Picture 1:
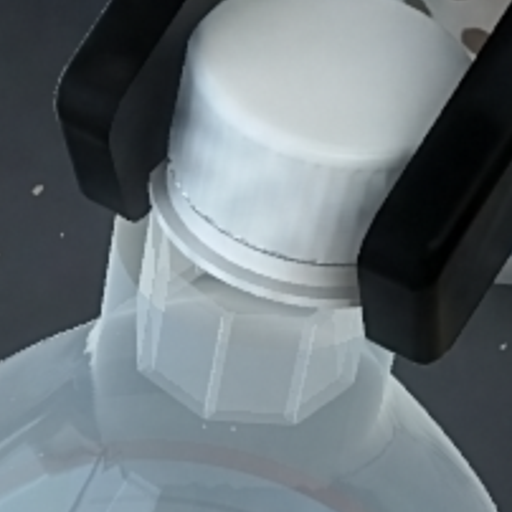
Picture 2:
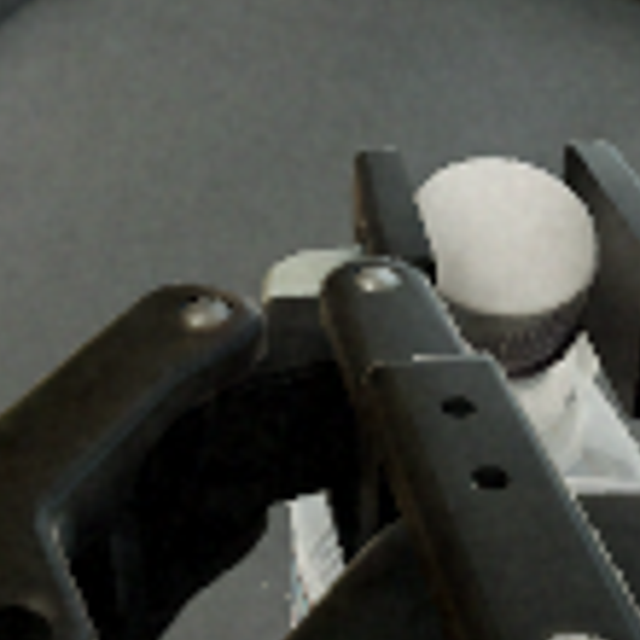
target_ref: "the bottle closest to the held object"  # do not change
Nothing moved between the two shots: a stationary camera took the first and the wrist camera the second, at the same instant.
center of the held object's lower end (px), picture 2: [484, 297]
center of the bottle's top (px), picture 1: [263, 245]
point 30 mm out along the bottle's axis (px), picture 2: [533, 201]
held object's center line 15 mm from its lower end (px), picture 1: [333, 76]
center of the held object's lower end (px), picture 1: [301, 209]
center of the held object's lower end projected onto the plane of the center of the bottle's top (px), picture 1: [288, 271]
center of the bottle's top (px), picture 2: [503, 337]
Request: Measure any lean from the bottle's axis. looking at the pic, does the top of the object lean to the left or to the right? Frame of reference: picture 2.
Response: right
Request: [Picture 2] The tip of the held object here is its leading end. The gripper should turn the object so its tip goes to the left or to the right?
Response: So the tip goes to the right.
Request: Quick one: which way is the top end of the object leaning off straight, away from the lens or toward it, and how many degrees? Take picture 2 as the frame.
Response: Toward the lens, 5°
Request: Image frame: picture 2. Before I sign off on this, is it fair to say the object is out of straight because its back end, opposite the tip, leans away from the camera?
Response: No
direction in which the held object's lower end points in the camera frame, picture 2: [0.00, 0.63, 0.78]
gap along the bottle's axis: 0.0080 m
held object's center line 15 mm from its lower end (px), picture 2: [500, 238]
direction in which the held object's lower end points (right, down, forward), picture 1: [-0.08, 0.76, 0.65]
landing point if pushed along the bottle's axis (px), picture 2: [478, 330]
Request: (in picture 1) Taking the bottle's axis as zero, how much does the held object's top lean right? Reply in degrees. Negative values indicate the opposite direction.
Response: 1
